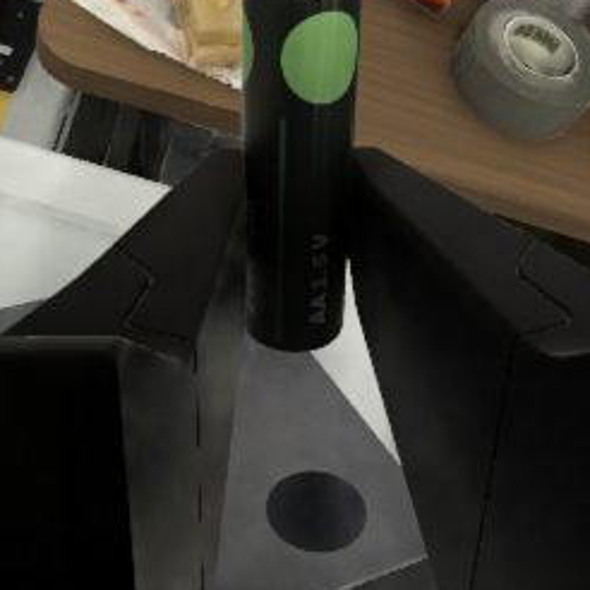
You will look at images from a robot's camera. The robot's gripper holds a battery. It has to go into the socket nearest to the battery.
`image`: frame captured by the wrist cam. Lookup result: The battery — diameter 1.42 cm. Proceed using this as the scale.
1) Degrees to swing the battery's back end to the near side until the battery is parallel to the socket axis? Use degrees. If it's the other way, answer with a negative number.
0
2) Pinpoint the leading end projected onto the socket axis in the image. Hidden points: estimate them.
(322, 340)
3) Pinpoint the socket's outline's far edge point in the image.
(316, 471)
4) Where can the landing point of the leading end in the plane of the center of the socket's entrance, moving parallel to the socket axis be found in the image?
(288, 489)
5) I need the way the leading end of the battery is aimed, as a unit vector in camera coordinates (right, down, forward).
[0.01, 0.93, 0.37]
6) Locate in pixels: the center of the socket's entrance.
(316, 509)
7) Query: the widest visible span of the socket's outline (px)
102
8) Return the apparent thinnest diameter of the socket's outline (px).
80
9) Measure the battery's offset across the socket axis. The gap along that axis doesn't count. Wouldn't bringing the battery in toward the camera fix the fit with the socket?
Yes
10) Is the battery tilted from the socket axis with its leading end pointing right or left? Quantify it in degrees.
0 deg
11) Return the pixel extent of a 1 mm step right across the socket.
6.8
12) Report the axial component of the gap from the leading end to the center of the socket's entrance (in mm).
30.4
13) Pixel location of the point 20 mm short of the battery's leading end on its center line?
(295, 196)
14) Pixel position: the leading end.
(292, 323)
